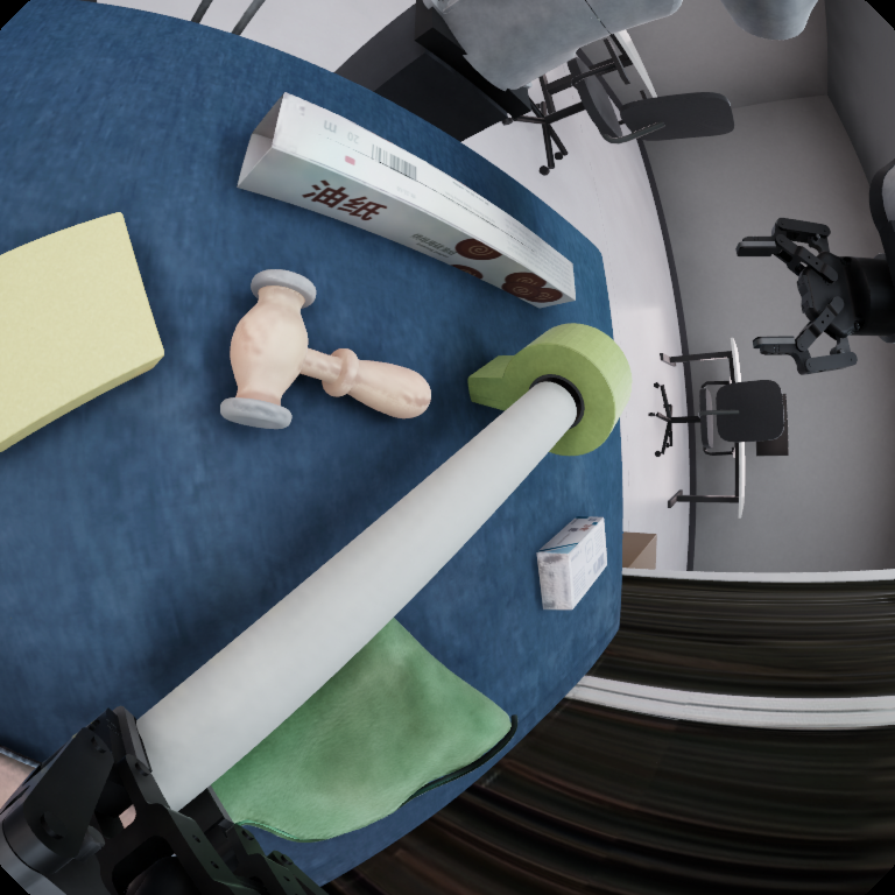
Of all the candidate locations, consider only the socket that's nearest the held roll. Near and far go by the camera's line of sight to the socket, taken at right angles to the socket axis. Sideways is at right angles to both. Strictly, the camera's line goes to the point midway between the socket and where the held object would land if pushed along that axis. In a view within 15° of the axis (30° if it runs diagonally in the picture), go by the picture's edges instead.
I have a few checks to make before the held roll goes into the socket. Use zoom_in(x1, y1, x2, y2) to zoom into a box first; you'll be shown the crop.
zoom_in(420, 330, 640, 550)
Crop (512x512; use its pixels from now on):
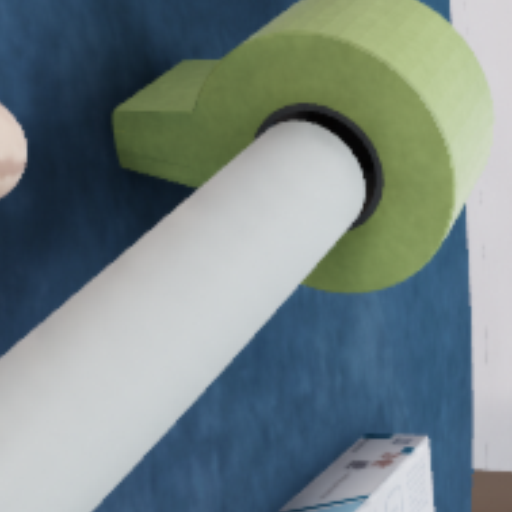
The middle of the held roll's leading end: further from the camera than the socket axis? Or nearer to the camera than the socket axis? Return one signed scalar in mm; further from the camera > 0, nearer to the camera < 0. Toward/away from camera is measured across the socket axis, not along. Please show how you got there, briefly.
Leading end at x=307, y=178, socket at x=316, y=169
Gap along the axis ≈ 4.6 mm
Pushed straight in, it lands at x=314, y=171
Its miss has a component of 2.5 px further from the camera
Scale that way ≈ 2.83 px/mm
Offset = 2.5 / 2.83 = 0.9 mm
Answer: 0.9
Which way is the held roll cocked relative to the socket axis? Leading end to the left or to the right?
Right
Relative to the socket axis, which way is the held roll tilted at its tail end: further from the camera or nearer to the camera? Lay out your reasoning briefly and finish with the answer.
Leading end at x=307, y=178
50 mm back along its center line: x=218, y=266
If it were straight, that would be at x=227, y=266
The difference has a component of 6.6 px further from the camera
At about 2.97 px/mm, that's 6.6 / 2.97 = 2.2 mm
Its tail end leans asin(2.2 / 50) = 3° that way, so its leading end points nearer to the camera
Answer: Further
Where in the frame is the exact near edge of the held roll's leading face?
x=341, y=140
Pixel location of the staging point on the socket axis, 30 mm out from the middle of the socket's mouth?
x=272, y=218
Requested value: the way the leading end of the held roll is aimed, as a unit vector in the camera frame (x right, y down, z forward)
[0.61, -0.50, 0.61]
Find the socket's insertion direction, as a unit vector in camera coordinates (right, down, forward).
[0.57, -0.50, 0.65]
